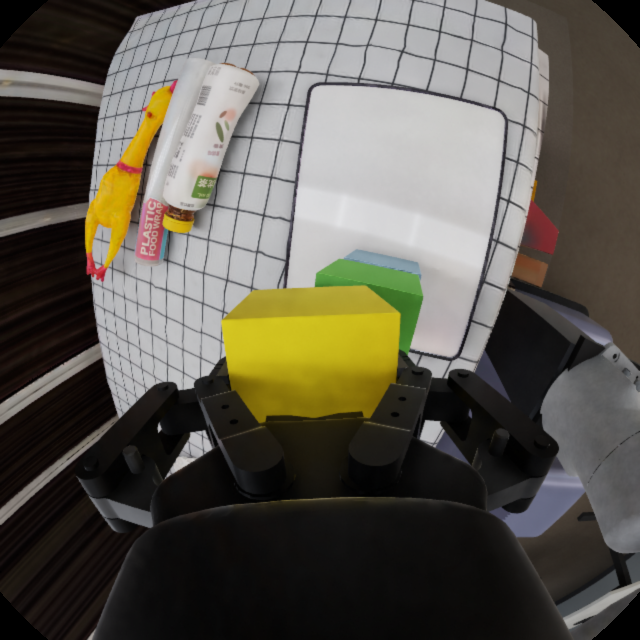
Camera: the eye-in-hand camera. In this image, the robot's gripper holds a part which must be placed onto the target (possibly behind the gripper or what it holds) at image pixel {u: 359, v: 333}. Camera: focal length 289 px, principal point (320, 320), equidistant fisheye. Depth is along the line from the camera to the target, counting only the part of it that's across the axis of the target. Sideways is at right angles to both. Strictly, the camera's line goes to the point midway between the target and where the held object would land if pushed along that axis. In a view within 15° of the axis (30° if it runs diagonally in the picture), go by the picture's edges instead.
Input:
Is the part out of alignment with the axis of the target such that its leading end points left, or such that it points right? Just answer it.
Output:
left
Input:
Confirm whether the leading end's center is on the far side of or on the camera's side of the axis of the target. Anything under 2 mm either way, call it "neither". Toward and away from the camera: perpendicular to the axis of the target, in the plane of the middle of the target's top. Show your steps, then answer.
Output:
Leading end at (311, 341), target at (359, 333)
Gap along the axis ≈ 17.3 mm
Pushed straight on, it lands at (319, 331)
Its miss has a component of 18.3 px away from the camera
Scale that way ≈ 1.32 px/mm
Offset = 18.3 / 1.32 = 13.9 mm
So: far side
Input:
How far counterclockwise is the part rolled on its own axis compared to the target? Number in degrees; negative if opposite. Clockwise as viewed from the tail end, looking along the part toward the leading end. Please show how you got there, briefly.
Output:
Across its leading end, its midline runs from (257, 343) to (365, 338)
Matched to the target, that would run from (257, 334) to (364, 347)
So it's rolled about 10° counterclockwise
So: 10
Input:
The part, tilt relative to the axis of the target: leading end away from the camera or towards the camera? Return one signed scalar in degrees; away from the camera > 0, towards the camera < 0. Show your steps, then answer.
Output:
Leading end at (311, 341)
50 mm back along its center line: (313, 376)
If it were straight, that would be at (281, 381)
The difference has a component of 17.1 px towards the camera
At about 1.61 px/mm, that's 17.1 / 1.61 = 10.6 mm
Its tail end leans asin(10.6 / 50) = 12° that way, so its leading end points away from the camera
So: 12
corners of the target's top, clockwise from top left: (315, 272), (424, 295), (398, 388), (303, 364)
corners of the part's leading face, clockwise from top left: (252, 289), (366, 285), (364, 386), (263, 390)
